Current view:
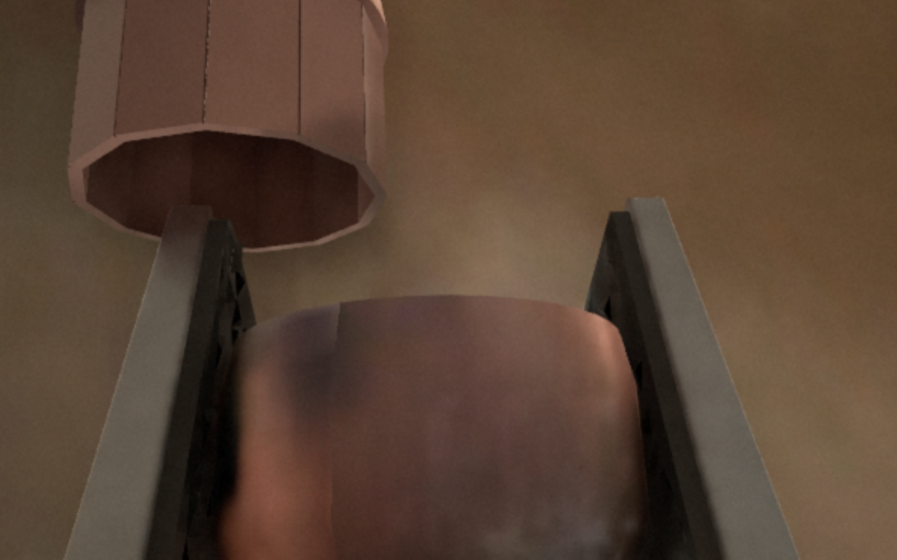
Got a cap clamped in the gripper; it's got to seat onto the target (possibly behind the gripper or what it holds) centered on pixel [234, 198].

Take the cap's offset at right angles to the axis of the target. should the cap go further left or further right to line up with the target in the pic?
further left
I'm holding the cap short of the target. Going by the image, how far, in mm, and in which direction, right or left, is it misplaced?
20 mm, right
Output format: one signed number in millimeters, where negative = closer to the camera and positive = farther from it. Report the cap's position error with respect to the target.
-8
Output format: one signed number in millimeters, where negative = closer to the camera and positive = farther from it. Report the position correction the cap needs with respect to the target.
8
